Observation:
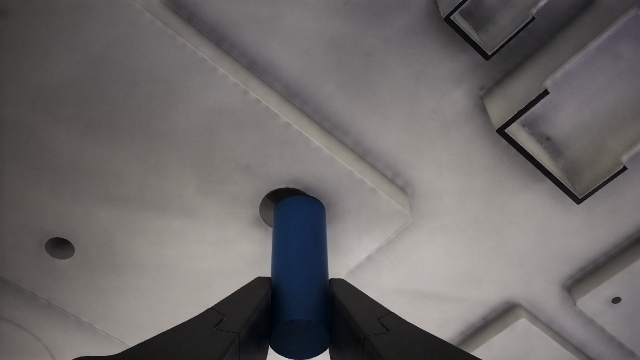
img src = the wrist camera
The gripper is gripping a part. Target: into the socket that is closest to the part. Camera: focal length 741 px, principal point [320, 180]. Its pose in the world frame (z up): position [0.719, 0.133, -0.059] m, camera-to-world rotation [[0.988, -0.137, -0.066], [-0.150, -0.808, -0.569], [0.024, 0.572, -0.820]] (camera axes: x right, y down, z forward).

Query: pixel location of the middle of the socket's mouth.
[287, 210]

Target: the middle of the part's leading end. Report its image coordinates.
[299, 212]

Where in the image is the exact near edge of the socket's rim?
[287, 187]

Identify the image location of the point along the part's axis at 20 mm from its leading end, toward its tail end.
[299, 260]

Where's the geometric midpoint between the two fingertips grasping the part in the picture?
[302, 288]

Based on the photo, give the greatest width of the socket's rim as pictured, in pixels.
55

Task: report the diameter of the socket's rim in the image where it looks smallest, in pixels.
44

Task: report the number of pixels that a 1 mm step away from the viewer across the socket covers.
2.6

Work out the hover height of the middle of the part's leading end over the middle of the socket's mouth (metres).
0.002

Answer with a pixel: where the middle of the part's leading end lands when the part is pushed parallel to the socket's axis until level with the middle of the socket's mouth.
[299, 209]

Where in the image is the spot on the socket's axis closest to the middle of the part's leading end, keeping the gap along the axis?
[287, 213]

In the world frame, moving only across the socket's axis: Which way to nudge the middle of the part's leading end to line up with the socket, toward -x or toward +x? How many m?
0.004 m -x

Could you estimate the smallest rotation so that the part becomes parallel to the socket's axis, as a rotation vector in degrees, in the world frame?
[-4, 1, 0]

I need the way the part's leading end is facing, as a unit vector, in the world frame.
[0.01, 0.07, -1.00]

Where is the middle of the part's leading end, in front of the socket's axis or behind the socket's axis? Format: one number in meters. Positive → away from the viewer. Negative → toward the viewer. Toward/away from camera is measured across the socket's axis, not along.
0.000

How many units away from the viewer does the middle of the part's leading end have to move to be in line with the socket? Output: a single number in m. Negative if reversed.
0.000

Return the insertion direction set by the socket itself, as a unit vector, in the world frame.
[0.00, 0.00, -1.00]

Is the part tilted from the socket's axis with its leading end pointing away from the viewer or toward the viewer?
toward

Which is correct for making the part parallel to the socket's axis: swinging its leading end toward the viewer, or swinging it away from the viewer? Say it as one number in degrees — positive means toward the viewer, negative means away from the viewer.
-4

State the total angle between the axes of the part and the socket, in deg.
4
